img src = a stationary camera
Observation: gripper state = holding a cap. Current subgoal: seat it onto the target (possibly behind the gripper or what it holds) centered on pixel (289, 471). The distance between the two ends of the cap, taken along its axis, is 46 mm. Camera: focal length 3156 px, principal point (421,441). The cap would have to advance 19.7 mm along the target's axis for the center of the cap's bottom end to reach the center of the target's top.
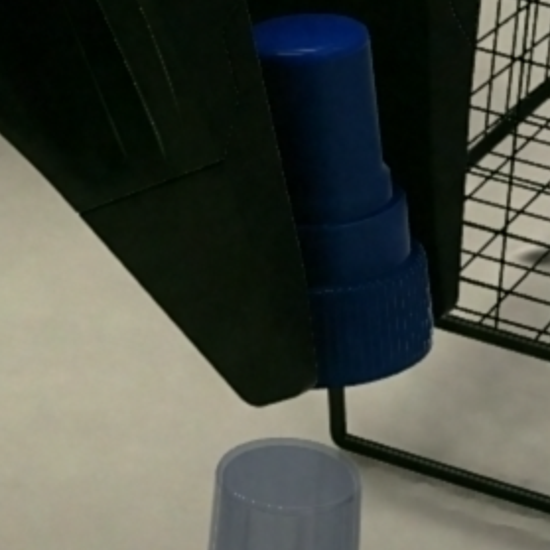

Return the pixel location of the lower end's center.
(330,351)
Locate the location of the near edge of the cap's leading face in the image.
(326,391)
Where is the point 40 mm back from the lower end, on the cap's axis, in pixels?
(304,69)
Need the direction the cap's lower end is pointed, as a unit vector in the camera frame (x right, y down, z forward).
[0.07, 0.91, 0.41]
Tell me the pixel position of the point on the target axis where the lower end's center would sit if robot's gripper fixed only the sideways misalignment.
(298,347)
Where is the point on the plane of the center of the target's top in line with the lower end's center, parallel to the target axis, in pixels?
(321,475)
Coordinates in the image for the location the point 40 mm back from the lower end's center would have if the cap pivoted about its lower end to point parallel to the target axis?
(352,80)
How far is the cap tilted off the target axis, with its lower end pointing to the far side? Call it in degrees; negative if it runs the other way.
-5.9
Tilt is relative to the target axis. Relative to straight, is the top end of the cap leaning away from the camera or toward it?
It leans 5.9 degrees away from the camera.
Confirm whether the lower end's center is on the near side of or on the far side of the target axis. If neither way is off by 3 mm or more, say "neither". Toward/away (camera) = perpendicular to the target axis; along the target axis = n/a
neither
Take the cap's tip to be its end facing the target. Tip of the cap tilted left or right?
Right
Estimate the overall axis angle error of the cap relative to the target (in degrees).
10.7 deg
